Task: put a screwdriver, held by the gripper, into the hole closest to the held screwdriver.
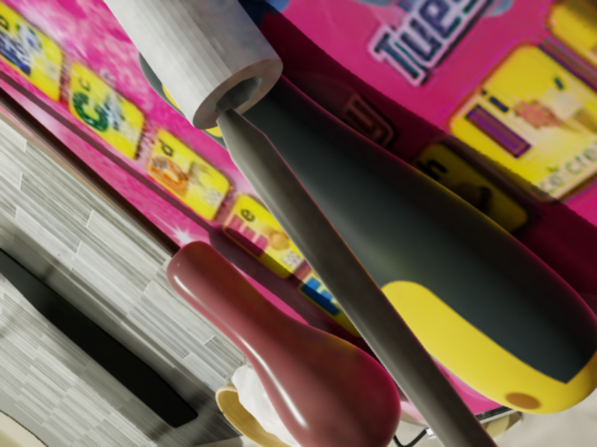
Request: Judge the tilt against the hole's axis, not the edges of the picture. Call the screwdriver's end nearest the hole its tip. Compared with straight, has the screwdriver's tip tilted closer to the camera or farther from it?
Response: Closer to the camera.

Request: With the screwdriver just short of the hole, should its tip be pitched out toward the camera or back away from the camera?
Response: Back away from the camera

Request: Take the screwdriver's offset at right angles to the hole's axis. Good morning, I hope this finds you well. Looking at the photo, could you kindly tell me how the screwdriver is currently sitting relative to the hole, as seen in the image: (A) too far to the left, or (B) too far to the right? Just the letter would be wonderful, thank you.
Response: A

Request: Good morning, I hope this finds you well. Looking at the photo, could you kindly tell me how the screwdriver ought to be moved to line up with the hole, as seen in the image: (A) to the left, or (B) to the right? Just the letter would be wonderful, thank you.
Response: B
